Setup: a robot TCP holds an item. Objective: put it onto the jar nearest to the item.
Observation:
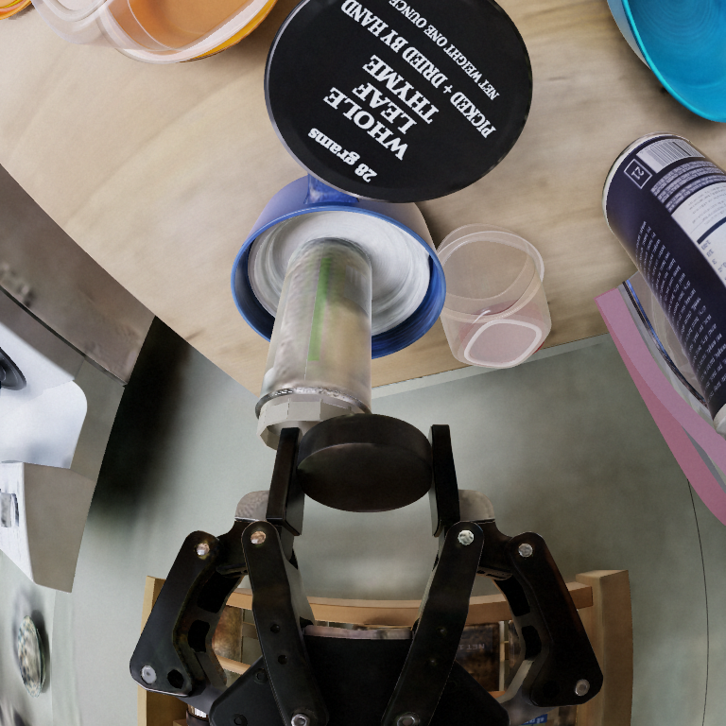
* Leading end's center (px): (365, 456)
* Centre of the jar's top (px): (311, 442)
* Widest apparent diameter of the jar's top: 109 px
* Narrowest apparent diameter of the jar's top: 41 px
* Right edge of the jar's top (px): (366, 445)
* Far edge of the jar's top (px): (313, 460)
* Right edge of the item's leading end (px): (430, 459)
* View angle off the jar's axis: 68°
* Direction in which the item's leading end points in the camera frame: [0.02, -0.65, 0.76]
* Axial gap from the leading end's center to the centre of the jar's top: 6 mm
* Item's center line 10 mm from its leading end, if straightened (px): (365, 481)
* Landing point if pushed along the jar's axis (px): (365, 440)
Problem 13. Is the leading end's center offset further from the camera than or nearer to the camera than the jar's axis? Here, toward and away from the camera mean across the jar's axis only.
Nearer
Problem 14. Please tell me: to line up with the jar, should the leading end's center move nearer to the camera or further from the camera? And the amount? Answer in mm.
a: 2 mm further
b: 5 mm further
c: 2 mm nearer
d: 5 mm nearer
b
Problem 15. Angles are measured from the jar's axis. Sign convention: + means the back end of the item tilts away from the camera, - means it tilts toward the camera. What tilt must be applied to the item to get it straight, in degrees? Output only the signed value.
+14
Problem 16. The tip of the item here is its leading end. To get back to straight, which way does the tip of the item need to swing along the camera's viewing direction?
Toward the camera
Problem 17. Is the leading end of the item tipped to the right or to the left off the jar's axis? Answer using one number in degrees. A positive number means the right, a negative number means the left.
+2
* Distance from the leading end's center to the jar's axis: 22 mm
